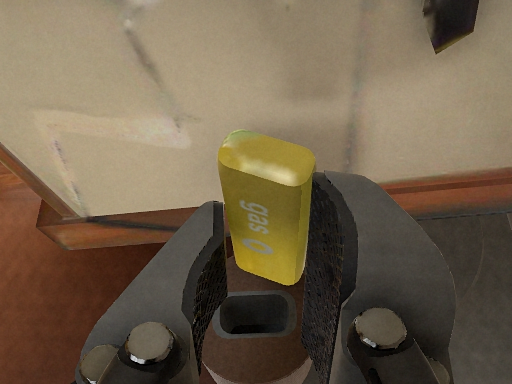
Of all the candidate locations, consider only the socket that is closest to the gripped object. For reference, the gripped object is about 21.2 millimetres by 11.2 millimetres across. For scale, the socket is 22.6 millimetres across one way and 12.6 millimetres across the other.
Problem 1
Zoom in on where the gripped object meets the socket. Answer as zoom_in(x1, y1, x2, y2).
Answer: zoom_in(150, 110, 400, 360)
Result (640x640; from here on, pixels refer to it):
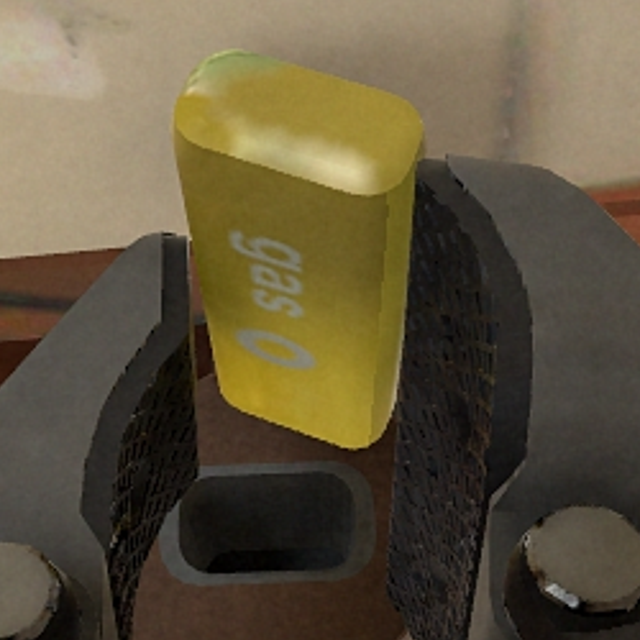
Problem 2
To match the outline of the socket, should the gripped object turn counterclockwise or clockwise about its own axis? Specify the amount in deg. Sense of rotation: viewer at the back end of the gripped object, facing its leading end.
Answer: 23 degrees counterclockwise
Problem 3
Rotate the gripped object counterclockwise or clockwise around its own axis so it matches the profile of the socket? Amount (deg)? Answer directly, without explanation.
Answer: 23 degrees counterclockwise
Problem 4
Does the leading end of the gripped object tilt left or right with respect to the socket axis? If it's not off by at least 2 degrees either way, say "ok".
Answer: ok
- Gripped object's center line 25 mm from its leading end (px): (304, 306)
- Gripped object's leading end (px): (307, 394)
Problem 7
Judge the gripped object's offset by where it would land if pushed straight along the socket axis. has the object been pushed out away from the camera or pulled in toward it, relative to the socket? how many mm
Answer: pushed out away from the camera, 11.2 mm
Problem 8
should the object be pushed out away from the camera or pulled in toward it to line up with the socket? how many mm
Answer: pulled in toward the camera, 11.2 mm
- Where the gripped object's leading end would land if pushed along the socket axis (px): (309, 433)
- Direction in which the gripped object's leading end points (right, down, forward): [0.04, 0.50, 0.87]
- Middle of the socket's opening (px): (266, 521)
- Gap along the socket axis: 13.6 mm
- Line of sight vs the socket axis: 16 degrees
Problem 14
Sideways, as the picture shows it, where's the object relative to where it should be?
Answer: Too far right
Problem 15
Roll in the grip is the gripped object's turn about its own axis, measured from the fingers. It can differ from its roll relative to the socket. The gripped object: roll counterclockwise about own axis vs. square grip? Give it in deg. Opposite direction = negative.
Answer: -20
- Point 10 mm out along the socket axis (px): (263, 498)
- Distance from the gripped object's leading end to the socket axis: 13.0 mm
